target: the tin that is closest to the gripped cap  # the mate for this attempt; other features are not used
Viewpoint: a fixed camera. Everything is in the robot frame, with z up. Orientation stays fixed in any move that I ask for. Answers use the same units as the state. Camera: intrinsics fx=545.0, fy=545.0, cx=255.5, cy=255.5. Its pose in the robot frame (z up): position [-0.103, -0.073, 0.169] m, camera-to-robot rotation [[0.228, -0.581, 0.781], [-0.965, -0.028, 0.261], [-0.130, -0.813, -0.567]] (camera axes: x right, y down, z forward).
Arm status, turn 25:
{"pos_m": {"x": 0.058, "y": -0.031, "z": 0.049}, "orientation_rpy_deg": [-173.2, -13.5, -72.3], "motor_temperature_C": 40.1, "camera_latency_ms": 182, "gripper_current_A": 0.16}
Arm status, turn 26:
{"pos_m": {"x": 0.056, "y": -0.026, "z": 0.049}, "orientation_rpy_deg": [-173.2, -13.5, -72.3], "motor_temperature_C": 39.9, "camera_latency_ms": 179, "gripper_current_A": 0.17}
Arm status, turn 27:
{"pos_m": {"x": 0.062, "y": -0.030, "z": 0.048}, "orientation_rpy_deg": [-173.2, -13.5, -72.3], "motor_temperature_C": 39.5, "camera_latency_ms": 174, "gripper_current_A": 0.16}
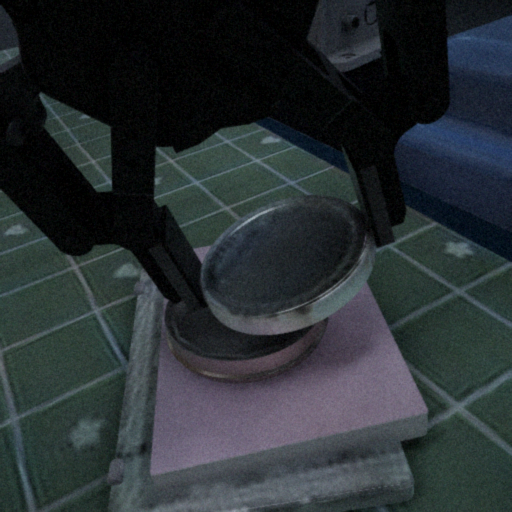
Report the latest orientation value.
[-173.2, -13.5, -72.3]
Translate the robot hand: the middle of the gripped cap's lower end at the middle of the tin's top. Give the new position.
{"x": 0.058, "y": -0.011, "z": 0.033}
